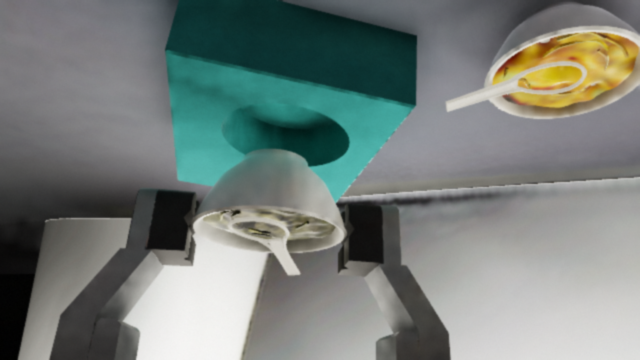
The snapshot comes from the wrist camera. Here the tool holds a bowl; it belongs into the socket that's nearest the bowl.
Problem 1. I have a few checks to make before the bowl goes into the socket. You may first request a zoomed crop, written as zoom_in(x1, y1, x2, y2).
zoom_in(110, 0, 400, 290)
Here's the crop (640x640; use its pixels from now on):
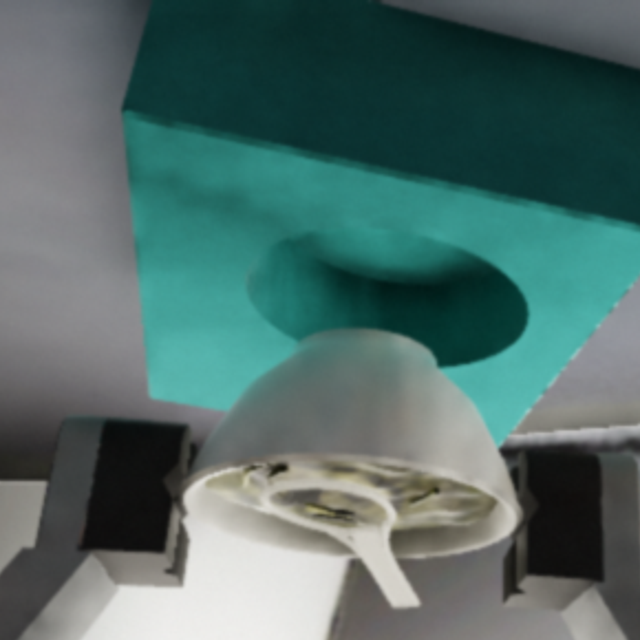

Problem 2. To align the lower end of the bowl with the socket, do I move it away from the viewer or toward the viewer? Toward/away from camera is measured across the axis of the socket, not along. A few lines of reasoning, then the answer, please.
Leading end at (364,361), socket at (387,307)
Gap along the axis ≈ 14.2 mm
Pushed straight in, it lands at (377,270)
Its miss has a component of 34.6 px toward the viewer
Scale that way ≈ 3.37 px/mm
Offset = 34.6 / 3.37 = 10.3 mm
So: Away

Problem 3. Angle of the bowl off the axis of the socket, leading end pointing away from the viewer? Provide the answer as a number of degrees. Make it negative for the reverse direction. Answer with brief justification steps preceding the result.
Leading end at (364,361)
20 mm back along its center line: (353,503)
If it were straight, that would be at (343,502)
The difference has a component of 0.0 px toward the viewer
At about 2.34 px/mm, that's 0.0 / 2.34 = 0.0 mm
Its rear end leans asin(0.0 / 20) = 0° that way
So: 0

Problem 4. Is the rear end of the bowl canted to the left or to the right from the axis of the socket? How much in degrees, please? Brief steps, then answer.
Leading end at (364,361)
20 mm back along its center line: (353,503)
If it were straight, that would be at (343,502)
The difference has a component of 9.5 px to the right
At about 7.91 px/mm, that's 9.5 / 7.91 = 1.2 mm
Its rear end leans asin(1.2 / 20) = 3° that way, so its leading end points to the left
So: 3° right
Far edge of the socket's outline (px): (378,365)
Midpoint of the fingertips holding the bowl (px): (358,441)
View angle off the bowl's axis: 65°
